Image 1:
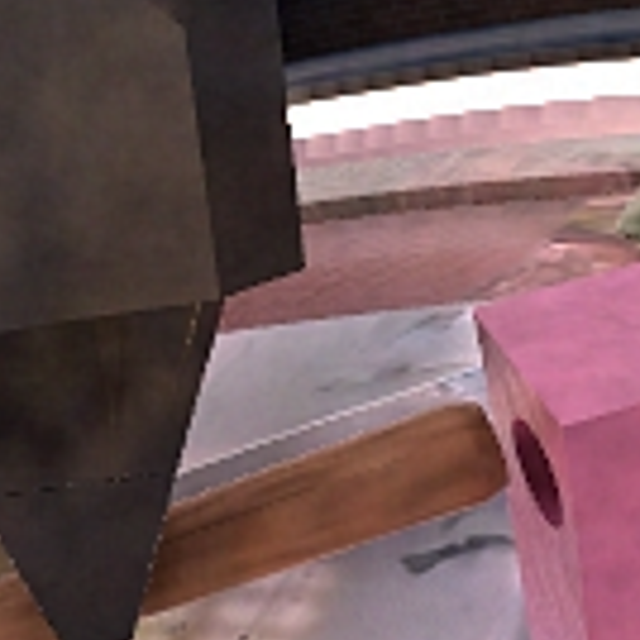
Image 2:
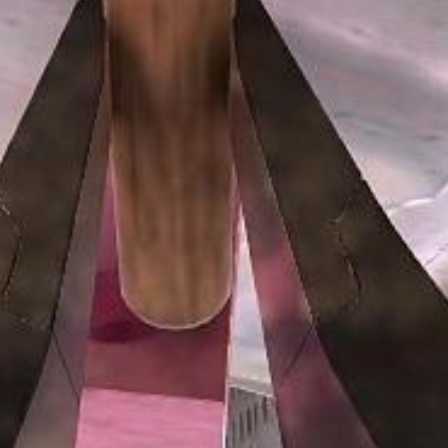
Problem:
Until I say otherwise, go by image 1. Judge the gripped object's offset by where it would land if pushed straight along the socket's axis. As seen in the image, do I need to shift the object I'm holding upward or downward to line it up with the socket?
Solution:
downward
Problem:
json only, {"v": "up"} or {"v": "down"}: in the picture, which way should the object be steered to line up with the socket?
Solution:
{"v": "down"}
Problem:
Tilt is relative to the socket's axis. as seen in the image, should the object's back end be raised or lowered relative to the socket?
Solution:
it should be raised.
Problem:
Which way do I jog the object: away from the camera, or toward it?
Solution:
toward
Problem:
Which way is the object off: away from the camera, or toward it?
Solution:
away
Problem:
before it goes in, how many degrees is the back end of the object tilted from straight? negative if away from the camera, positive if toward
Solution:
-2°
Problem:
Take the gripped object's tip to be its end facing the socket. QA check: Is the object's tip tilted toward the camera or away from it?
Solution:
The tip is tilted 2° toward the camera.
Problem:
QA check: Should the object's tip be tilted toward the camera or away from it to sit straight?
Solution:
The tip should be tilted 2° away from the camera.
